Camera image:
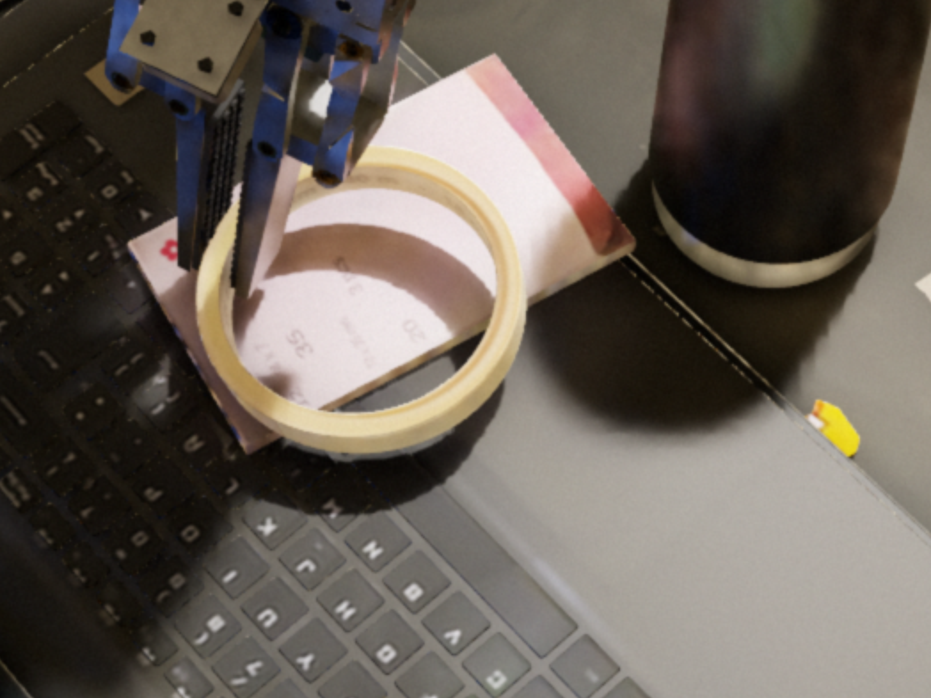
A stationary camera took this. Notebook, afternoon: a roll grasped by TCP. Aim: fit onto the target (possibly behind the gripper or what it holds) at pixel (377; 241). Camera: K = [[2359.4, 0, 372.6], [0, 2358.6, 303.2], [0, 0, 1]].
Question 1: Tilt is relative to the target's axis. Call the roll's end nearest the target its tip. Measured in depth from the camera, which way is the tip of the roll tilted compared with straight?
Away from the camera

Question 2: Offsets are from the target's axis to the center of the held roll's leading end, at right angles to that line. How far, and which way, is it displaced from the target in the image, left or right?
6 mm left

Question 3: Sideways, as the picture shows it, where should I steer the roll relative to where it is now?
Further right

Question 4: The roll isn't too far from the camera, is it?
No, it isn't.

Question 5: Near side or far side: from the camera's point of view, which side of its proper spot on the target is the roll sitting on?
Near side

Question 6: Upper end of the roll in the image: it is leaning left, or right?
left

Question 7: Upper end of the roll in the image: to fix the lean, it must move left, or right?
right

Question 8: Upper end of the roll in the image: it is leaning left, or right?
left
